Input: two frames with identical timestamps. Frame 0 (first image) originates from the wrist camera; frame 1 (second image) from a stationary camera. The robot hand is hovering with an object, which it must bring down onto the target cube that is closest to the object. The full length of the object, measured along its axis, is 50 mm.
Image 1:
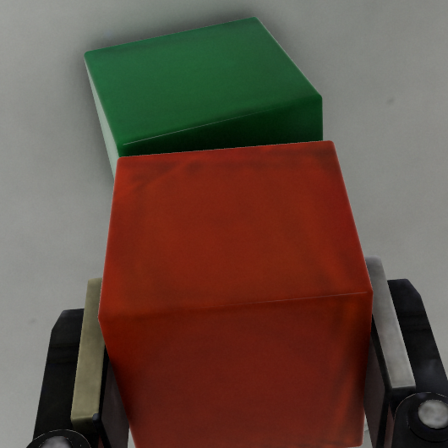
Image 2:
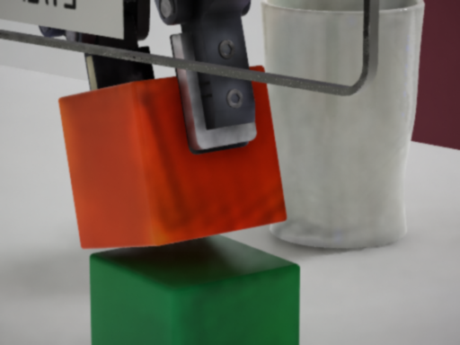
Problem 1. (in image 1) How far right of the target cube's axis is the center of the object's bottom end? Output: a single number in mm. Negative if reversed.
-3.0
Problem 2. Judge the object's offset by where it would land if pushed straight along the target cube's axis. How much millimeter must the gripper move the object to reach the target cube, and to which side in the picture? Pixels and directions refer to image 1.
3.0 mm to the right
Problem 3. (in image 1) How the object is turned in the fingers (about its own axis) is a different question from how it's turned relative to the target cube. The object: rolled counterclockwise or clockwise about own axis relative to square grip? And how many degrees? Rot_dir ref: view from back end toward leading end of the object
0°
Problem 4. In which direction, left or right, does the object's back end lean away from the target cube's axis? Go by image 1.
left
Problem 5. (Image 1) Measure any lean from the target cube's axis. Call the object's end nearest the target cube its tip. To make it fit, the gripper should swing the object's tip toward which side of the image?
Left
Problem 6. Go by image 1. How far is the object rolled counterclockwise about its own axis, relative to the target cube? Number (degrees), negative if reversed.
-1
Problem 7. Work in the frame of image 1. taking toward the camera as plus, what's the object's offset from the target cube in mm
-1.5 mm
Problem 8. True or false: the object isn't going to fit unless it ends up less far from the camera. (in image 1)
True
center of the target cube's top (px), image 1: x=233, y=202
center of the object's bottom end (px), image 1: x=234, y=228
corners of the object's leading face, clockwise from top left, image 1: x=116, y=154, x=334, y=137, x=331, y=290, x=149, y=306
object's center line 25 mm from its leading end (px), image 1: x=239, y=301
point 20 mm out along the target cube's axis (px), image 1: x=259, y=250
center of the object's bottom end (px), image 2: x=183, y=235
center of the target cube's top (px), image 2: x=193, y=258
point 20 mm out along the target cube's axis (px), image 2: x=193, y=198
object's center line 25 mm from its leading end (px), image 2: x=171, y=158
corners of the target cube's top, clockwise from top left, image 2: x=86, y=252, x=211, y=229, x=302, y=264, x=173, y=291
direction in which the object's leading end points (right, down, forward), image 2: [0.15, 0.99, 0.03]
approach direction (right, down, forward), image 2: [0.00, 0.97, 0.24]
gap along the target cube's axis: 7.4 mm
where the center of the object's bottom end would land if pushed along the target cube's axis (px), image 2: x=183, y=257
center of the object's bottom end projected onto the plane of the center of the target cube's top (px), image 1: x=225, y=211
